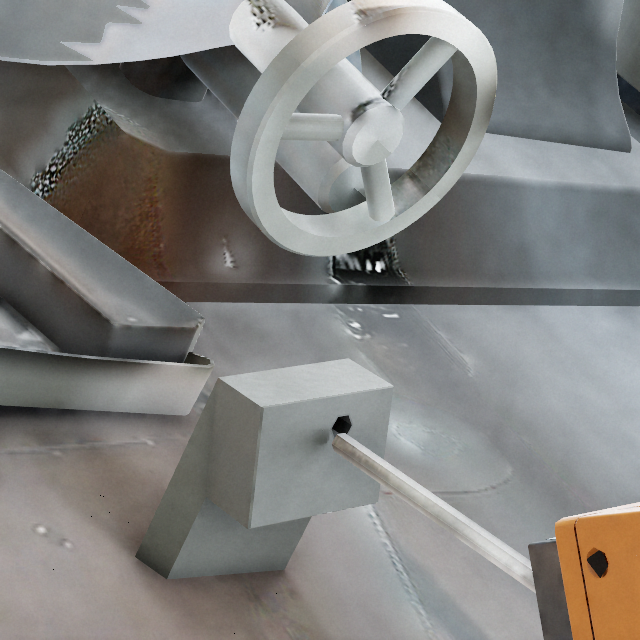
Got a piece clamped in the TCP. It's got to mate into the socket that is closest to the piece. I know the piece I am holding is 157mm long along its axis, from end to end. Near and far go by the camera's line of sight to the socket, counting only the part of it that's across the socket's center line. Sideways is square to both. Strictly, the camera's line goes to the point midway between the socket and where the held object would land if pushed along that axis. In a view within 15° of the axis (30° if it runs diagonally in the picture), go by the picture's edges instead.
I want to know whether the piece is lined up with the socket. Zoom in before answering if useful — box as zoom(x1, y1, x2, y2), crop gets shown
zoom(250, 390, 390, 530)
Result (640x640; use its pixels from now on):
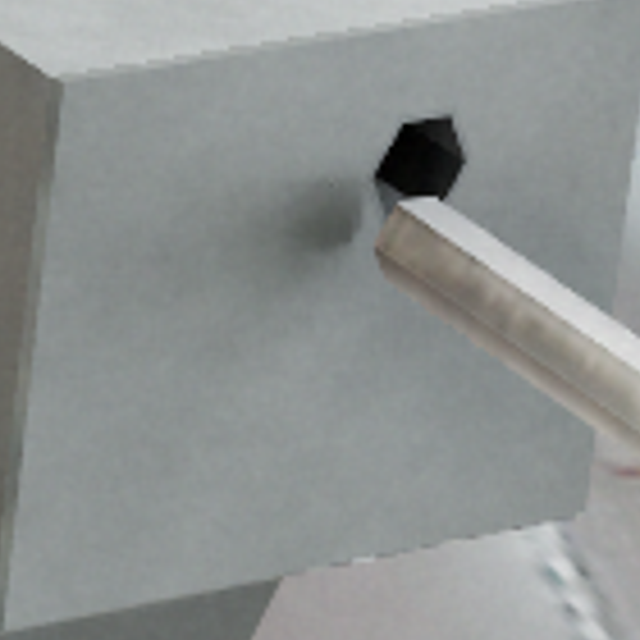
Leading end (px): [408, 237]
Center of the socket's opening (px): [419, 170]
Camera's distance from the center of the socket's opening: 54.4 cm
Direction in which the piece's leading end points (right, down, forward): [-0.58, -0.36, 0.73]
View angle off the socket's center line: 44 degrees
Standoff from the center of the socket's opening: 4.9 mm
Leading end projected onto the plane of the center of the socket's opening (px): [362, 206]
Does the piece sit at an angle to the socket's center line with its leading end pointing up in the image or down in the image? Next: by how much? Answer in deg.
1 degree up
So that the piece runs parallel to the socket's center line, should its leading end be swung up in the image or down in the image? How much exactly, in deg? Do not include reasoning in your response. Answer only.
1 degree down
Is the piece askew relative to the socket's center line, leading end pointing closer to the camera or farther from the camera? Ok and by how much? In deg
2 degrees closer
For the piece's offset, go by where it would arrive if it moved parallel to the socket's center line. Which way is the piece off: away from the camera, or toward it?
toward
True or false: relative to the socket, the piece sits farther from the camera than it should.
False
